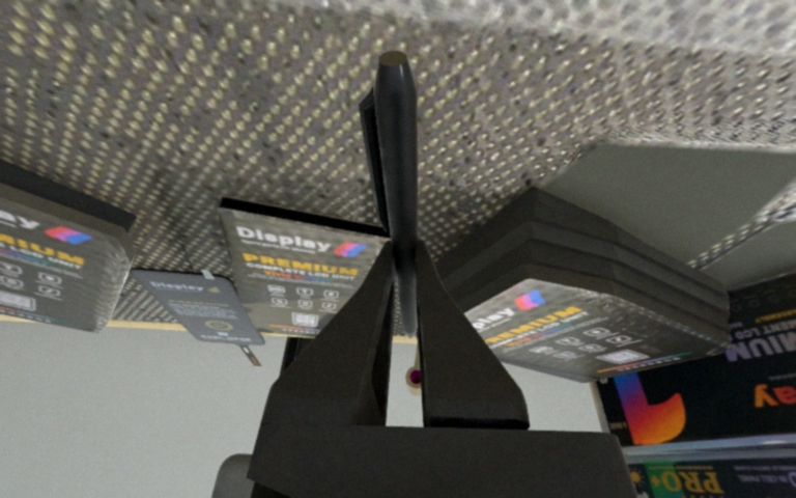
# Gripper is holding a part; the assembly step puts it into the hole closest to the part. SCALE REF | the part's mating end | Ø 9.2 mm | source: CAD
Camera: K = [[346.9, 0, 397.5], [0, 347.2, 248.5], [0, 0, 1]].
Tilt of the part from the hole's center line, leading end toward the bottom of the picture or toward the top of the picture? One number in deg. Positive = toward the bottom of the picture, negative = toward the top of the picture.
-1
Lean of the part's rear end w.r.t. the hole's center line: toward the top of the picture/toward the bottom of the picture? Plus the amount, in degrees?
down, 1°
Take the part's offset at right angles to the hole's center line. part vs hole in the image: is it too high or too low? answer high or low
high
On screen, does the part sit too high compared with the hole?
Yes
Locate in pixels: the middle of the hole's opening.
(416, 376)
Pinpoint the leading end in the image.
(410, 337)
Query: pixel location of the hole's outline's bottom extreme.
(416, 383)
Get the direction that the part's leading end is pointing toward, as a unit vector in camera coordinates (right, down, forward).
[0.05, 0.54, 0.84]
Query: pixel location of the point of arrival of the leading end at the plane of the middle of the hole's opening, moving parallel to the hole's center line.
(414, 374)
